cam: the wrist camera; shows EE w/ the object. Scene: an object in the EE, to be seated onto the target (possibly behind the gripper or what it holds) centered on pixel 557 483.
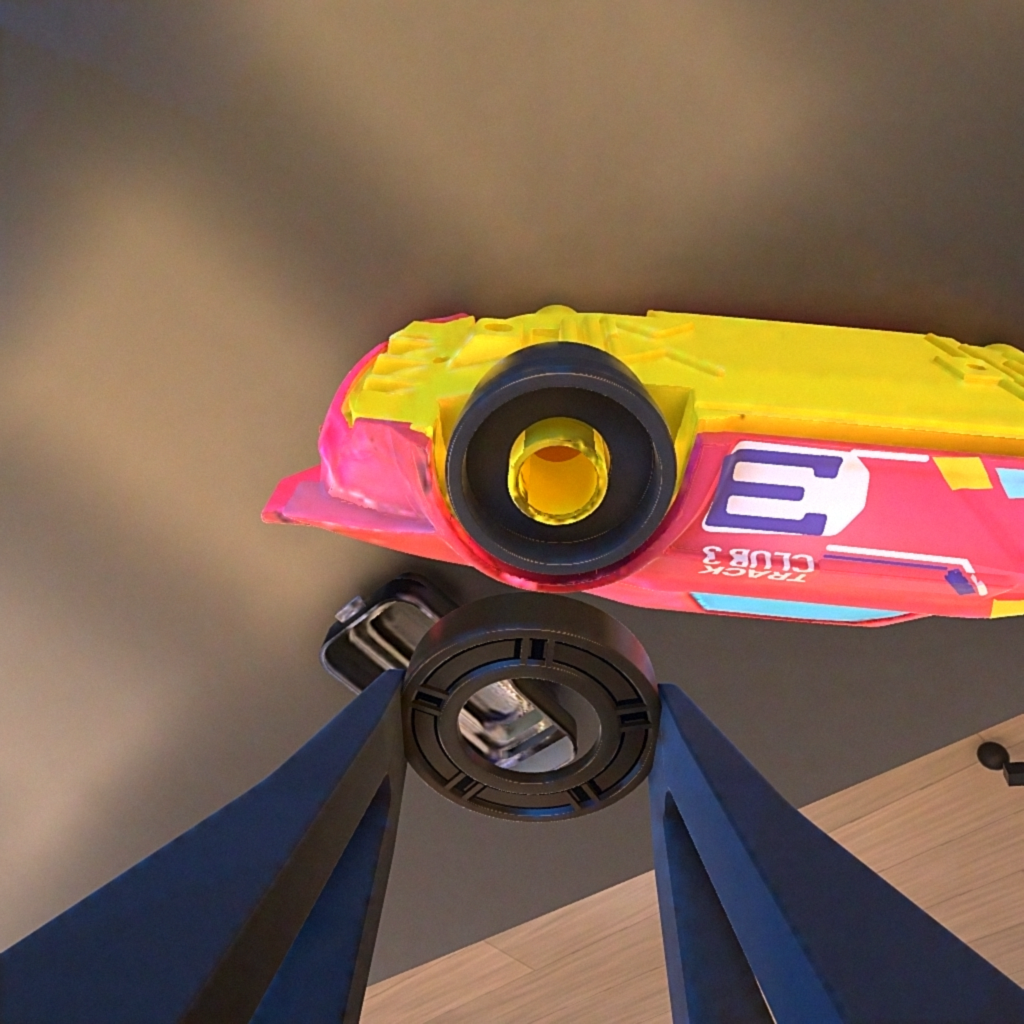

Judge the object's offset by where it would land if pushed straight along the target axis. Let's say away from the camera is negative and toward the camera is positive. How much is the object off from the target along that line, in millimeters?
-12.7 mm
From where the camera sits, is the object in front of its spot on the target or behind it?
behind
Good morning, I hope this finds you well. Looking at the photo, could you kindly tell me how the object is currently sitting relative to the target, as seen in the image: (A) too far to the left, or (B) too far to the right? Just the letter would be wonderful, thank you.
A
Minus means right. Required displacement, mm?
-4.2 mm
